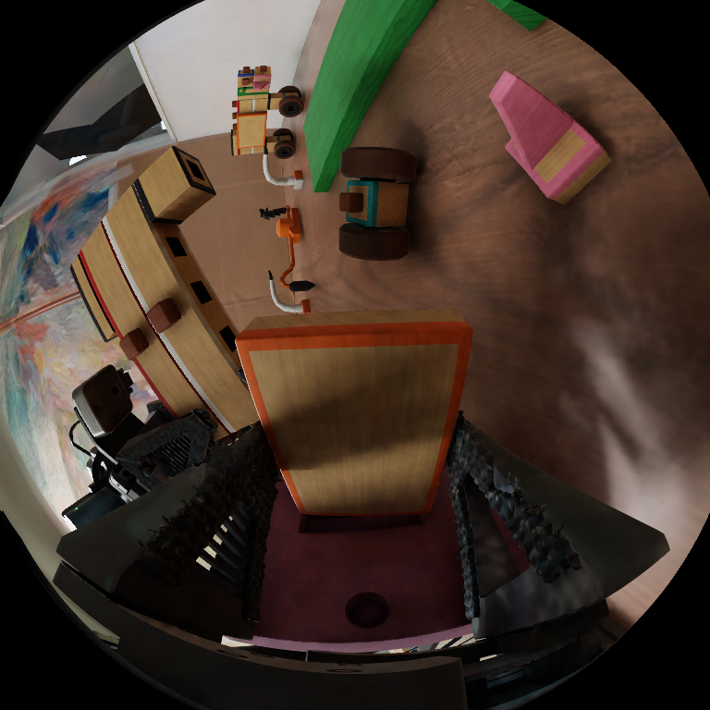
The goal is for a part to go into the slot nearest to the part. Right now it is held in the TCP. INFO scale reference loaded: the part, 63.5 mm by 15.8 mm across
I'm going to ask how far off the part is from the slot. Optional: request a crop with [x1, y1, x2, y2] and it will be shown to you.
[130, 280, 540, 690]
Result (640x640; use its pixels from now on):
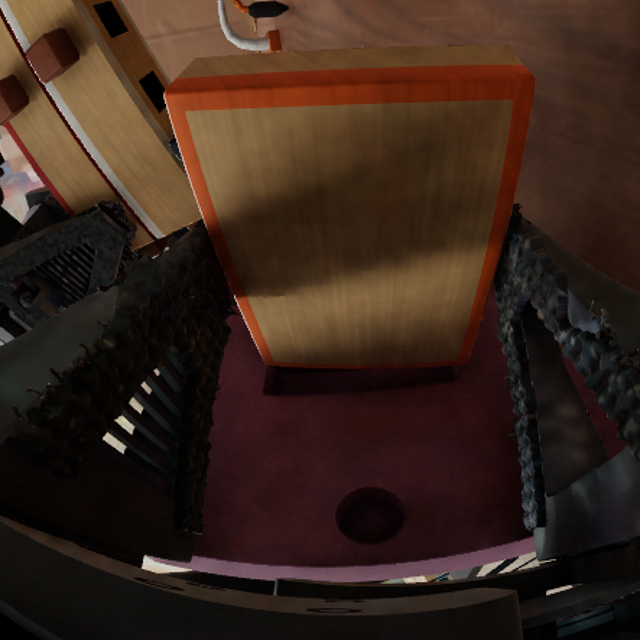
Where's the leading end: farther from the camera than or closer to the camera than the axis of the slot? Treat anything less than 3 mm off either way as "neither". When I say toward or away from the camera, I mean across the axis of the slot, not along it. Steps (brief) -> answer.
Leading end at [366, 349], slot at [360, 371]
Gap along the axis ≈ 12.3 mm
Pushed straight in, it lands at [368, 371]
Its miss has a component of 0.6 px closer to the camera
Scale that way ≈ 2.21 px/mm
Offset = 0.6 / 2.21 = 0.3 mm
Answer: neither
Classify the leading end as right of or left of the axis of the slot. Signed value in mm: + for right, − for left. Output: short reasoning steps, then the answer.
Leading end at [366, 349], slot at [360, 371]
Gap along the axis ≈ 12.3 mm
Pushed straight in, it lands at [368, 371]
Its miss has a component of 7.6 px right
Scale that way ≈ 2.99 px/mm
Offset = 7.6 / 2.99 = 2.5 mm
Answer: 2.5
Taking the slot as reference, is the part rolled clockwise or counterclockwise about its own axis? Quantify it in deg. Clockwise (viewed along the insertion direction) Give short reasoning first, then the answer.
Across its leading end, its midline runs from [268, 345] to [465, 344]
Matched to the slot, that would run from [267, 352] to [463, 337]
So it's rolled about 5° clockwise
Answer: 5 degrees clockwise
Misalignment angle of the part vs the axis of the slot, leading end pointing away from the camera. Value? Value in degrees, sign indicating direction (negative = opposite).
13
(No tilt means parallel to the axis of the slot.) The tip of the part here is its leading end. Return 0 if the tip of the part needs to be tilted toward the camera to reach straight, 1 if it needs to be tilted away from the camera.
0
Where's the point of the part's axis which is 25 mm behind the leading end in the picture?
[362, 306]
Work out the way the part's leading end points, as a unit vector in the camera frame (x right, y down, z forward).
[0.06, 0.87, 0.49]
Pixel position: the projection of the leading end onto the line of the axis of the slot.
[357, 349]
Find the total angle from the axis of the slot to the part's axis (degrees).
13
